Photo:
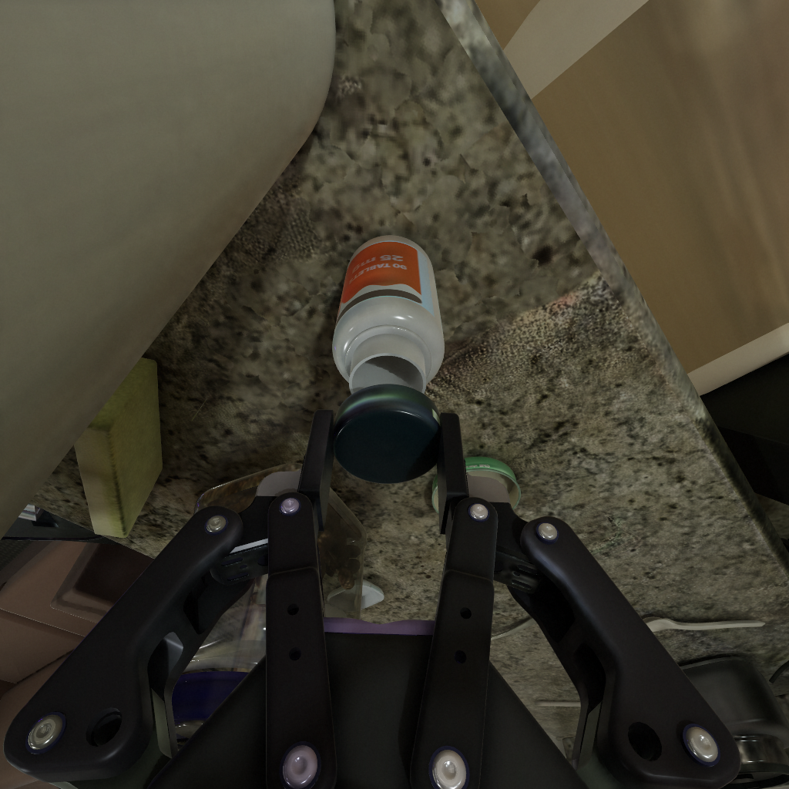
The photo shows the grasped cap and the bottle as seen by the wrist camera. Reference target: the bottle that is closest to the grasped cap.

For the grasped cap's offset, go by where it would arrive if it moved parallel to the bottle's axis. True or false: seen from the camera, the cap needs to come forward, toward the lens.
True
